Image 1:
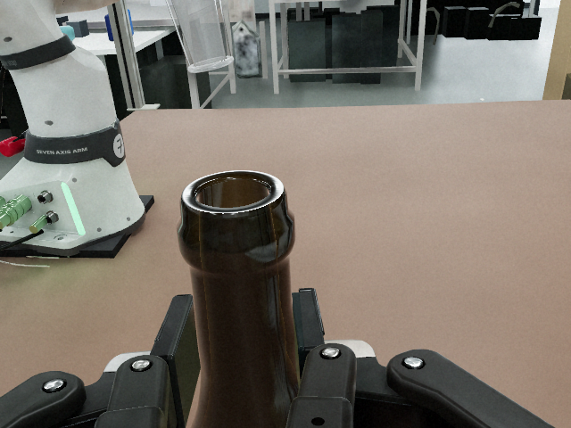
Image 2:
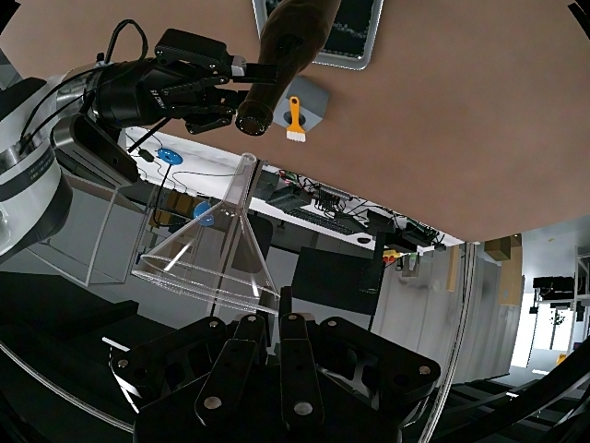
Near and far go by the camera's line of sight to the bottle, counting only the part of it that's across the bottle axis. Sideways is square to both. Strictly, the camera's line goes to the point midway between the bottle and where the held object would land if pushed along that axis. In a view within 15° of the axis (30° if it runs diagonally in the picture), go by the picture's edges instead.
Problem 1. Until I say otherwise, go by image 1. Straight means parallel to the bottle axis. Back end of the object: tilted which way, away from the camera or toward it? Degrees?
Away from the camera, 4°

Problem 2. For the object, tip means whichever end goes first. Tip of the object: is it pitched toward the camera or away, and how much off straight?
Toward, 4°

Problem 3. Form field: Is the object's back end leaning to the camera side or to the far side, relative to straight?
The back end leans 4° to the far side.

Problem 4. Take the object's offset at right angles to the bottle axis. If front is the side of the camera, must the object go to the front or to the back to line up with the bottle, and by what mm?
To the front, 10.4 mm.

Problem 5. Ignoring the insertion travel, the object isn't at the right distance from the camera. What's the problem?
It's too far from the camera.

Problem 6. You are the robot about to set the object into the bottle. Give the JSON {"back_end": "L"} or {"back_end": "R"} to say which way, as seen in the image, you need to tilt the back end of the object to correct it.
{"back_end": "R"}

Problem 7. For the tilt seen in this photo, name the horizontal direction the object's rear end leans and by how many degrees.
Left, 9°

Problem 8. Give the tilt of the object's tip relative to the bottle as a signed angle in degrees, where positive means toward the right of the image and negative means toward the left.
+9°

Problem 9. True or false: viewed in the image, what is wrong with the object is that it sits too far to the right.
False

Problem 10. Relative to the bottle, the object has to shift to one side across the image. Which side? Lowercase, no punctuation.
right

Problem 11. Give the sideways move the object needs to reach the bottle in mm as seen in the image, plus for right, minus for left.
+2.2 mm
